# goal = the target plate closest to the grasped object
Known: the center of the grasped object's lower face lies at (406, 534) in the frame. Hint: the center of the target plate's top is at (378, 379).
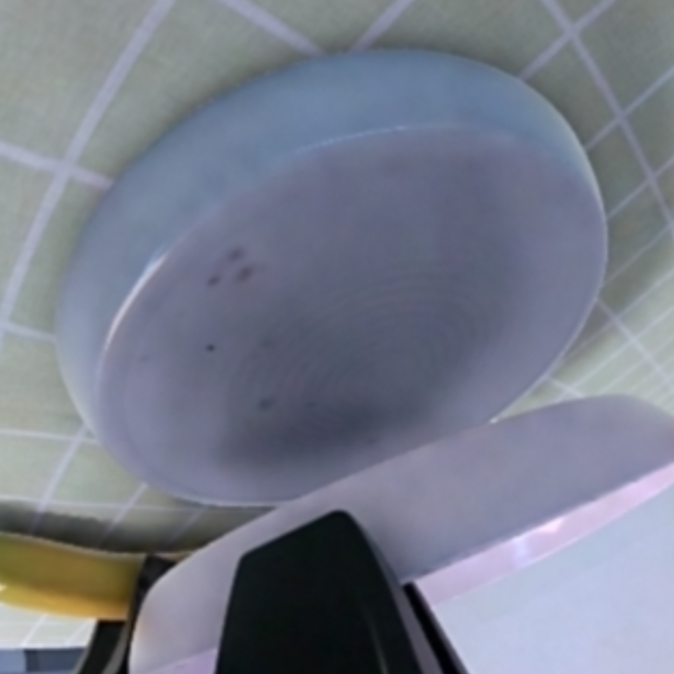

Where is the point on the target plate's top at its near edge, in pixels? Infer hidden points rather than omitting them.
(293, 162)

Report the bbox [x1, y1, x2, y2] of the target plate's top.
[96, 135, 607, 507]

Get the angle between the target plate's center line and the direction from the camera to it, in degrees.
59

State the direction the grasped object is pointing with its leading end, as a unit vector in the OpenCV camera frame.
[-0.34, -0.84, 0.42]

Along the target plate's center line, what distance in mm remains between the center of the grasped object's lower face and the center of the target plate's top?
40.3 mm

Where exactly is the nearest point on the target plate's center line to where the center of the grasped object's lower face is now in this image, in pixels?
(433, 495)

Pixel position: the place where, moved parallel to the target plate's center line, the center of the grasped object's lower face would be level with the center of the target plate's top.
(362, 430)

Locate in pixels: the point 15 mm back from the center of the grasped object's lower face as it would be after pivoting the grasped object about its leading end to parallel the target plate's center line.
(425, 576)

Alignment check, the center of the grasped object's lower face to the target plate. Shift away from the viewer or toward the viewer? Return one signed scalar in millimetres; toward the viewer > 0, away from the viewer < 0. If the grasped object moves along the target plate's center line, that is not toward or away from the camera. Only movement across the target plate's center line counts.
+27.0

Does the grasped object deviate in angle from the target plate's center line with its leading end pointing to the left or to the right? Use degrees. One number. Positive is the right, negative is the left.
+1

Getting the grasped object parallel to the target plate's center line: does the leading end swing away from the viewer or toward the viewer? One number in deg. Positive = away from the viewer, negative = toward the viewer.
+4

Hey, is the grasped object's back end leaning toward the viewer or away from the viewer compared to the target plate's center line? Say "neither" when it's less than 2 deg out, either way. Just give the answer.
away
